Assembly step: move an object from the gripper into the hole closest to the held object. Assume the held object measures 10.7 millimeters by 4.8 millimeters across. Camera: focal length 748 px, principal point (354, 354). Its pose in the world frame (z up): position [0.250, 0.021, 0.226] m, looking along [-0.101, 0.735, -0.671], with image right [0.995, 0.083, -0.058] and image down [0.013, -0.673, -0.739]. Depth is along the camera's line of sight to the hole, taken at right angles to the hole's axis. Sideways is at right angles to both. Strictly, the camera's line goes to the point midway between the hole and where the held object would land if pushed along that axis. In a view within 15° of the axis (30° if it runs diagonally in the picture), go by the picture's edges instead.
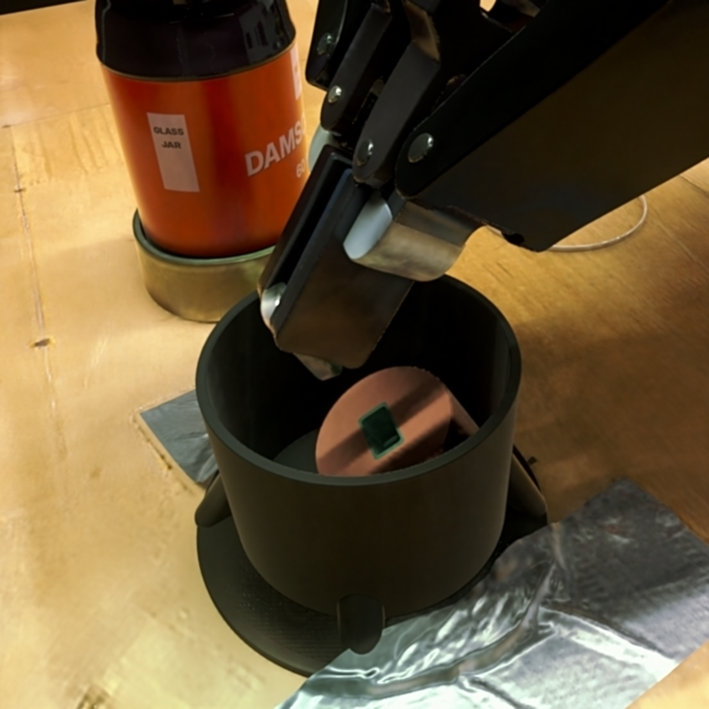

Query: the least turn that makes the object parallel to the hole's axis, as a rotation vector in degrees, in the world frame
[1, 0, 0]
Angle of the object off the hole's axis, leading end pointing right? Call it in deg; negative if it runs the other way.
0
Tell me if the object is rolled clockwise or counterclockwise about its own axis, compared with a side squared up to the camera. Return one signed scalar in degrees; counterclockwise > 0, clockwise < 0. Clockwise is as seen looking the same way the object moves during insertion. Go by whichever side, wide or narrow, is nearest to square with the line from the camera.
-34
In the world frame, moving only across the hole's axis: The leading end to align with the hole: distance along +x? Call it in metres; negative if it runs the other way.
-0.0066
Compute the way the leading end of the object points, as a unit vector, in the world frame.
[0.44, 0.13, -0.89]
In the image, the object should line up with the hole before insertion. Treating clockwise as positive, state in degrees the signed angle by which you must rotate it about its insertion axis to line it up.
-22°
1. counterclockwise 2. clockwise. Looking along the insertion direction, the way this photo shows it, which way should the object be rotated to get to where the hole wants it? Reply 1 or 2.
1
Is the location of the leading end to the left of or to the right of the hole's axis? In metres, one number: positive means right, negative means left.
0.0028
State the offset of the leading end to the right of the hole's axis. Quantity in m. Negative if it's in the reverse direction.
0.0028
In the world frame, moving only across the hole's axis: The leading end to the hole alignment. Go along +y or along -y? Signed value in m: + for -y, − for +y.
-0.0054
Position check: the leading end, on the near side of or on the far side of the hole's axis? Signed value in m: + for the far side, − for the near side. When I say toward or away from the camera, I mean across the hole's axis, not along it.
-0.0084
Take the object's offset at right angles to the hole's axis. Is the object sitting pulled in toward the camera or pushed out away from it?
Pulled in toward the camera, 8.4 mm.
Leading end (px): (334, 366)
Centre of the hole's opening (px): (380, 430)
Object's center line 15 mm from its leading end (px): (298, 326)
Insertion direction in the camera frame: [0.51, 0.57, 0.65]
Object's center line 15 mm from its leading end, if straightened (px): (298, 327)
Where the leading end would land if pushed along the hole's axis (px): (404, 439)
